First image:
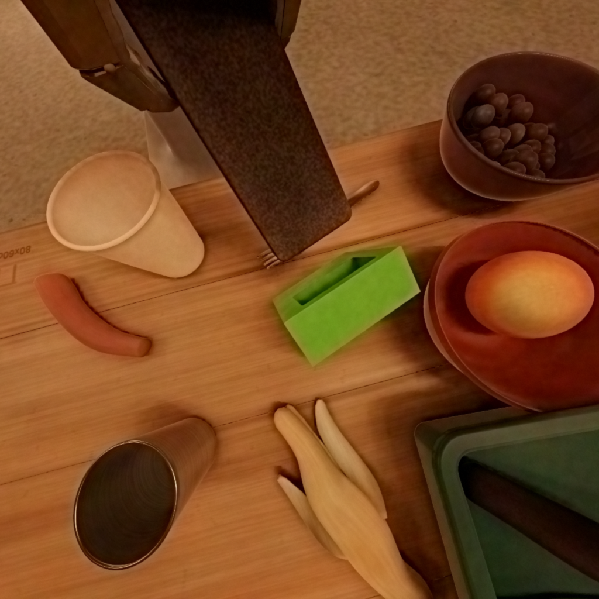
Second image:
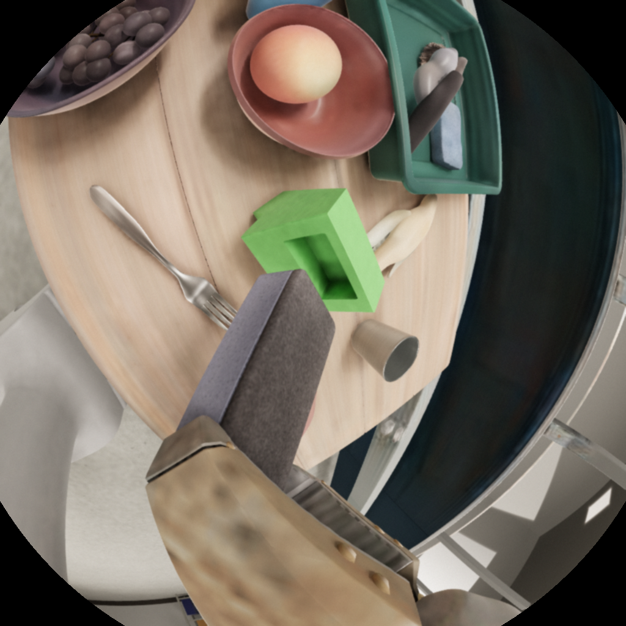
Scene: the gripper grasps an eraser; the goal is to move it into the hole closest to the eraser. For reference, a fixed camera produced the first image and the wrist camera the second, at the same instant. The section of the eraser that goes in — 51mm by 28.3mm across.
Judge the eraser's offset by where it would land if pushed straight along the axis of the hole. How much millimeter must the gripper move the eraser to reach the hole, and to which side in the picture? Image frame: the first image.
1.2 mm to the left
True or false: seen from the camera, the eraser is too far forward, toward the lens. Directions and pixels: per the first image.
False
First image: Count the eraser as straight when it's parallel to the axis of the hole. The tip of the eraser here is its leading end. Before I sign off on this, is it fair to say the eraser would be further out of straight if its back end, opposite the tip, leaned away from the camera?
No
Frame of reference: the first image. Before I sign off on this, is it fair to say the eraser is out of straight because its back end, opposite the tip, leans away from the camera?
No
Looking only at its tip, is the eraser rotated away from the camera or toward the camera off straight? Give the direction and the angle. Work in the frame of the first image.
Away from the camera, 7°
